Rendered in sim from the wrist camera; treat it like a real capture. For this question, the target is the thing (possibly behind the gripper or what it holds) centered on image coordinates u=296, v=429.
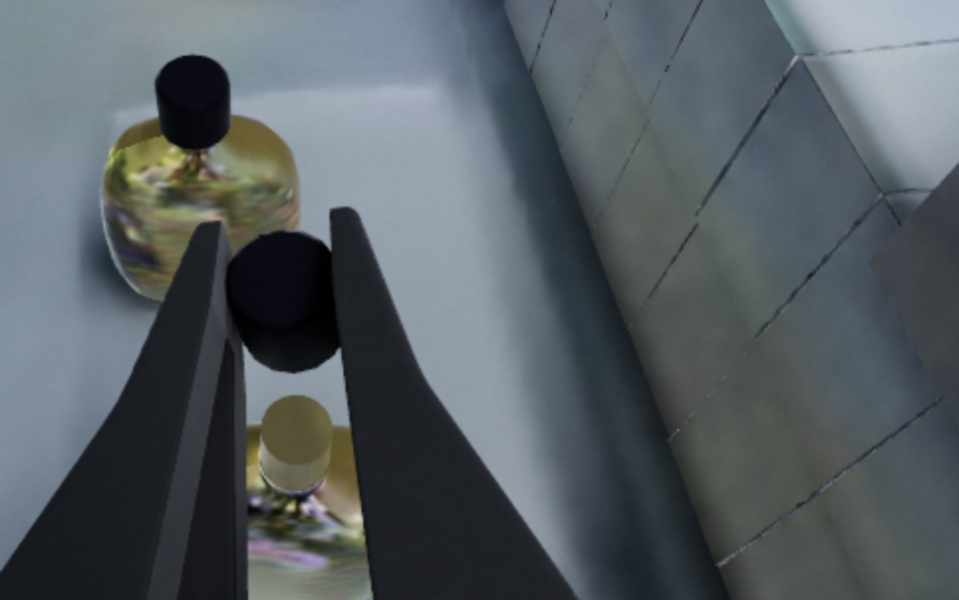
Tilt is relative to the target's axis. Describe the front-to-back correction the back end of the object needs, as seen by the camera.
Leaning away from the camera
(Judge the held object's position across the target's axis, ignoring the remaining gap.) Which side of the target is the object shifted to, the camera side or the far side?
The far side, 3 mm.
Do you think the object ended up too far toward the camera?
No
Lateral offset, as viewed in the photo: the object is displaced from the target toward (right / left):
Left
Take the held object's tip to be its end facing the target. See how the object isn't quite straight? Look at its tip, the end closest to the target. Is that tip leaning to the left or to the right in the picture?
Right
